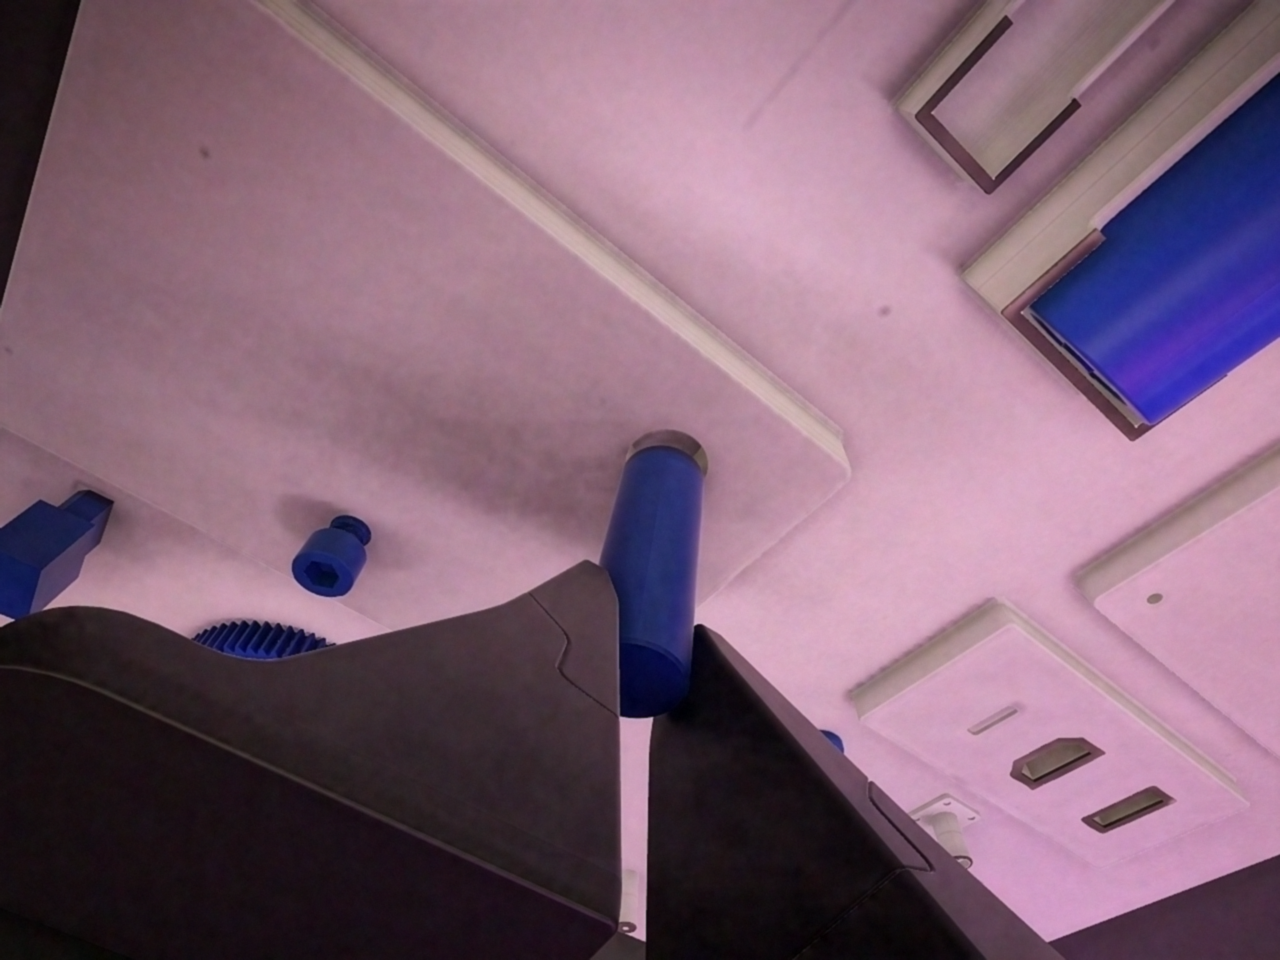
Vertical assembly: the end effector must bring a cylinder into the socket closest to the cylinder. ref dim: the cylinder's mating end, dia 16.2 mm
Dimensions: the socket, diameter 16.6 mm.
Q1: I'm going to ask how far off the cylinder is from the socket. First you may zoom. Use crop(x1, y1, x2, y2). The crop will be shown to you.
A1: crop(470, 380, 880, 790)
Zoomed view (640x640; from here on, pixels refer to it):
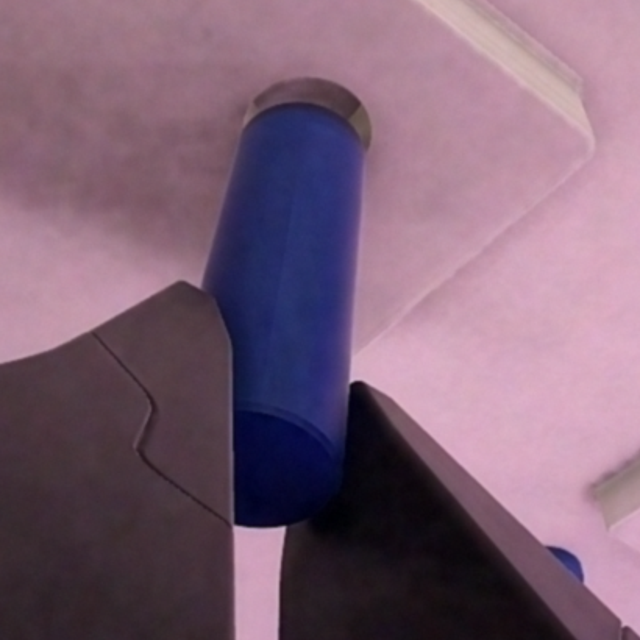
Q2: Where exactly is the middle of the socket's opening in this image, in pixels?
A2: (306, 134)
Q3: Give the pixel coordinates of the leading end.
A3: (301, 155)
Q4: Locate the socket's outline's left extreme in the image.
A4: (242, 132)
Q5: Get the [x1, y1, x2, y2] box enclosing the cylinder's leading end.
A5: [237, 100, 365, 207]
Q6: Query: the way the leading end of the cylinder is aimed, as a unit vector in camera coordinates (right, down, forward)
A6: [0.12, -0.55, 0.82]
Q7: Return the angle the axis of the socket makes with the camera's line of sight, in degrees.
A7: 32.3
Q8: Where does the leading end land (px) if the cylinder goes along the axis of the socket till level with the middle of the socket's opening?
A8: (302, 121)
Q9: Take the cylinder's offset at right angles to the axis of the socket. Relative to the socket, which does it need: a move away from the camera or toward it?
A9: away
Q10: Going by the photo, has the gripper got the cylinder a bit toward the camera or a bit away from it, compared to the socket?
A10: A bit toward the camera, 2 mm.
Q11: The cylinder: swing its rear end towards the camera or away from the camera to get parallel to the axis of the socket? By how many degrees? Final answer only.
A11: 0.4° towards
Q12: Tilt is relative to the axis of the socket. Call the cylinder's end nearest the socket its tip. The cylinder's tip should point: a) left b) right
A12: a
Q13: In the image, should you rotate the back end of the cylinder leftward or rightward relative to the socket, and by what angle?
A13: Rightward, 4.1°
